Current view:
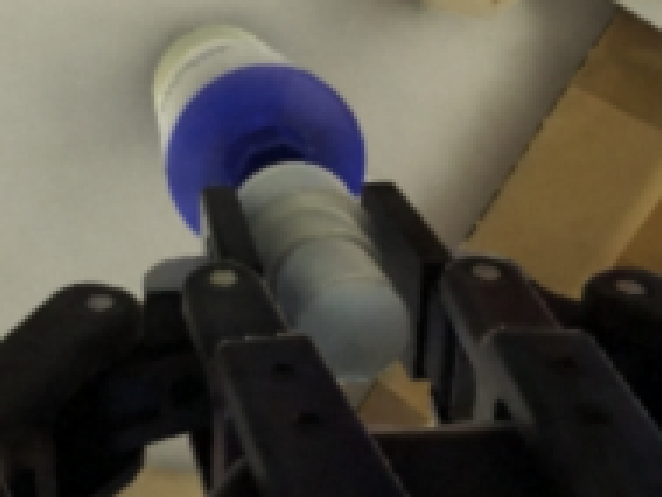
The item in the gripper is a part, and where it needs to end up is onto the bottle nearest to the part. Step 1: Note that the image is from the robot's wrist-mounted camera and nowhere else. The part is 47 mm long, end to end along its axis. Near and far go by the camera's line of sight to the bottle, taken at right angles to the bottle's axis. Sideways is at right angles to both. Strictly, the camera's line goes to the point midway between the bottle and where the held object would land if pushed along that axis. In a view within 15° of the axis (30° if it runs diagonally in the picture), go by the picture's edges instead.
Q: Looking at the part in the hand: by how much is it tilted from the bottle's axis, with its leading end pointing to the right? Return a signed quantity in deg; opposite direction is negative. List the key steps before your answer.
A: Leading end at (291, 226)
30 mm back along its center line: (324, 283)
If it were straight, that would be at (324, 284)
The difference has a component of 0.8 px to the right
At about 5.89 px/mm, that's 0.8 / 5.89 = 0.1 mm
Its tail end leans asin(0.1 / 30) = 0° that way
Answer: 0
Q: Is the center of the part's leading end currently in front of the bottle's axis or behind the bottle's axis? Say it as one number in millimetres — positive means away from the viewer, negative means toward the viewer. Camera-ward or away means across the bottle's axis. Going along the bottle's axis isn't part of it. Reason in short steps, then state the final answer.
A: Leading end at (291, 226), bottle at (278, 184)
Gap along the axis ≈ 21.9 mm
Pushed straight on, it lands at (273, 195)
Its miss has a component of 6.9 px away from the viewer
Scale that way ≈ 4.16 px/mm
Offset = 6.9 / 4.16 = 1.7 mm
Answer: 1.7
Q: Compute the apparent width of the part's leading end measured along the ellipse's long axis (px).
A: 134 px
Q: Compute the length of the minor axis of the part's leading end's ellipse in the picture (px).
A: 127 px
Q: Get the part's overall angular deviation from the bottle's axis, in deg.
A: 0 degrees
